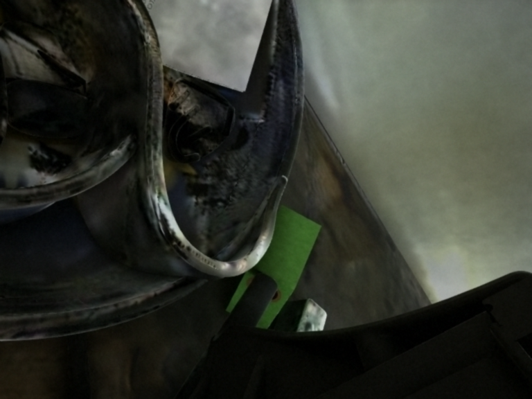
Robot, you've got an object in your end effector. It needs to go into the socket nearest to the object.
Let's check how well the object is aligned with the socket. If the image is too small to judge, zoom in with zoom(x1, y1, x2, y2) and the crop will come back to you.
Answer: zoom(220, 230, 320, 330)
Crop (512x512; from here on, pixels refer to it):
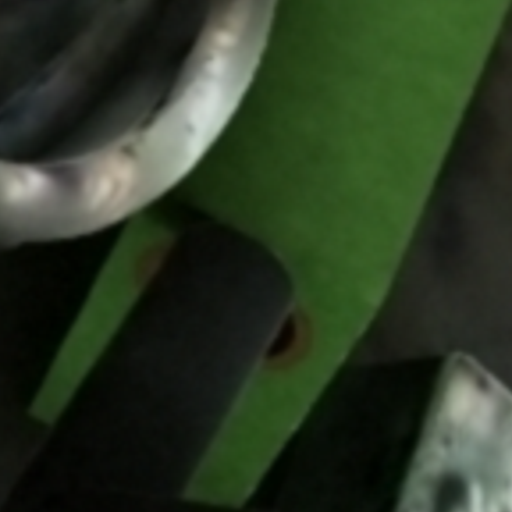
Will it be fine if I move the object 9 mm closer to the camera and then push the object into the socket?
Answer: Not yet. That move goes the wrong way. Tilt the object's rear end 4° right and 4° closer to the camera, pivoting on its leading end. Move the object 9 mm farther from the camera. Then guide it straight in.
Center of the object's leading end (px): (243, 257)
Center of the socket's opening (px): (223, 306)
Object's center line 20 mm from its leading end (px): (133, 437)
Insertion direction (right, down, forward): [0.36, -0.60, 0.72]
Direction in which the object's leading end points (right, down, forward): [0.45, -0.61, 0.66]
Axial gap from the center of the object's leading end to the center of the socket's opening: 1 mm
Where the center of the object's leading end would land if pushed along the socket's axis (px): (249, 246)
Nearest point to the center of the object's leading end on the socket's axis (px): (217, 316)
